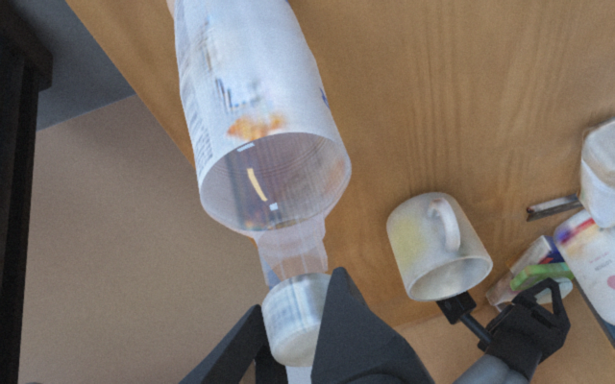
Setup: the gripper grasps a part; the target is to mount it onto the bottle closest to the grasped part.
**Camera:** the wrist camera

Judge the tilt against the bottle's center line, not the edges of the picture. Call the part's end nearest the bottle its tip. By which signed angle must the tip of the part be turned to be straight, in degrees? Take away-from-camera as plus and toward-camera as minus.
-7°

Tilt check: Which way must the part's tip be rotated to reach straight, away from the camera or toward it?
The tip must be rotated 7° toward the camera.

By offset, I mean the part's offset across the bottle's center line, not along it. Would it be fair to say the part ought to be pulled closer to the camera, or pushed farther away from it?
pulled

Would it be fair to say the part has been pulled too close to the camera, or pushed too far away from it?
pushed
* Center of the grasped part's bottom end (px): (303, 295)
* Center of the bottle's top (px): (296, 271)
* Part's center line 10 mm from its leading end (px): (310, 321)
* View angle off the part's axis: 58 degrees
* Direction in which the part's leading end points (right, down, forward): [-0.23, -0.70, 0.67]
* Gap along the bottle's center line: 0.87 cm
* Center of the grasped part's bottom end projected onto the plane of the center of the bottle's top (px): (297, 273)
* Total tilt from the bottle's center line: 7 degrees
